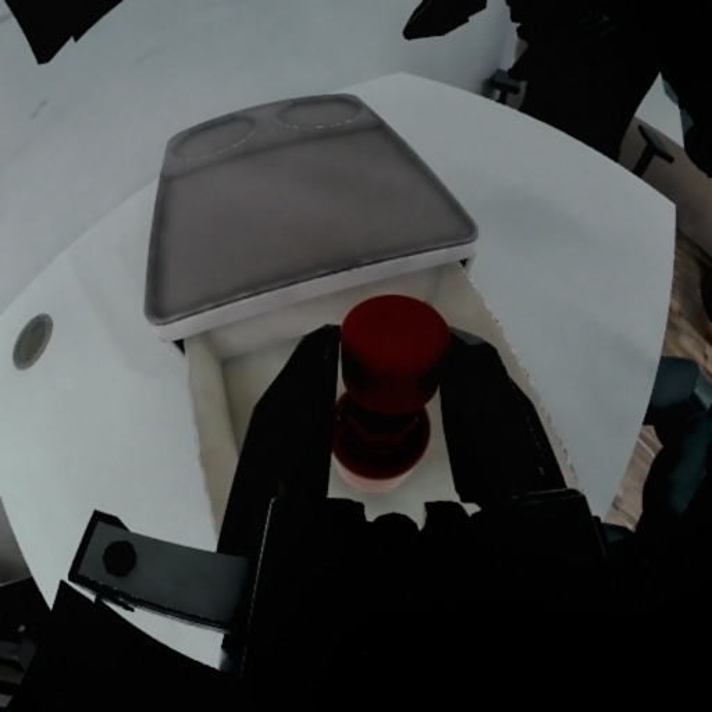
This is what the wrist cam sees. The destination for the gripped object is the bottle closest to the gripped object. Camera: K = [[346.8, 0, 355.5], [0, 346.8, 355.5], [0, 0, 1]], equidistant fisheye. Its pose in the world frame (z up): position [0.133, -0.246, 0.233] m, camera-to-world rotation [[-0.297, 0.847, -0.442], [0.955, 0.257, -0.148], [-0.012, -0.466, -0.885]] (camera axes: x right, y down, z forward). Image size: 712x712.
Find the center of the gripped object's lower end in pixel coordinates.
[391, 373]

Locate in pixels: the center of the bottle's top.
[385, 397]

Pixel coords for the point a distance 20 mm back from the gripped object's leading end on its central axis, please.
[397, 327]

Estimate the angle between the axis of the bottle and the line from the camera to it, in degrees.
21°

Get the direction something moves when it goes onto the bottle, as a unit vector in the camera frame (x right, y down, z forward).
[0.01, 0.47, 0.88]

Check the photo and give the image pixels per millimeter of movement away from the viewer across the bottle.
2.9

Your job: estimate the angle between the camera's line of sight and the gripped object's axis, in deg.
38°

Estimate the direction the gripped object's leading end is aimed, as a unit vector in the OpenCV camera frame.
[-0.01, 0.65, 0.76]

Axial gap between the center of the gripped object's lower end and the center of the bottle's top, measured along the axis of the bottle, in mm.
6 mm

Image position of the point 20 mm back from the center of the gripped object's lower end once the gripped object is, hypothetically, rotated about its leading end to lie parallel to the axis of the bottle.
[397, 340]

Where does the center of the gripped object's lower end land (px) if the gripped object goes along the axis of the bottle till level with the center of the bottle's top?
[389, 380]

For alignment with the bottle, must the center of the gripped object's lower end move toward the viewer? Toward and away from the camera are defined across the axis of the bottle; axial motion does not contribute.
yes

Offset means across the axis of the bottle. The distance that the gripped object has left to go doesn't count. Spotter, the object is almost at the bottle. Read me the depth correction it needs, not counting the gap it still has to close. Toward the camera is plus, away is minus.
+6 mm

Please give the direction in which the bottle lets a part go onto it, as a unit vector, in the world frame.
[0.00, 0.00, -1.00]

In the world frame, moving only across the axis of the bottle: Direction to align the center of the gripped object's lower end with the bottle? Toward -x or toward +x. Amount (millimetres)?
+x, 6 mm

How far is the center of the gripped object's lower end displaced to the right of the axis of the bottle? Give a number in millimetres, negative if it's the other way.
0

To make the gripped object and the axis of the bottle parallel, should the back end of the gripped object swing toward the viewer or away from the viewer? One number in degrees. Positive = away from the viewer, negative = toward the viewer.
-12

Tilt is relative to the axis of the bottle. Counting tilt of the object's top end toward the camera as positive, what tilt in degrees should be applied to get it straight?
12°

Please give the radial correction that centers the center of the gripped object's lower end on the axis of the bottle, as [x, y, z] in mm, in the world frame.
[6.1, 0.1, 0.0]
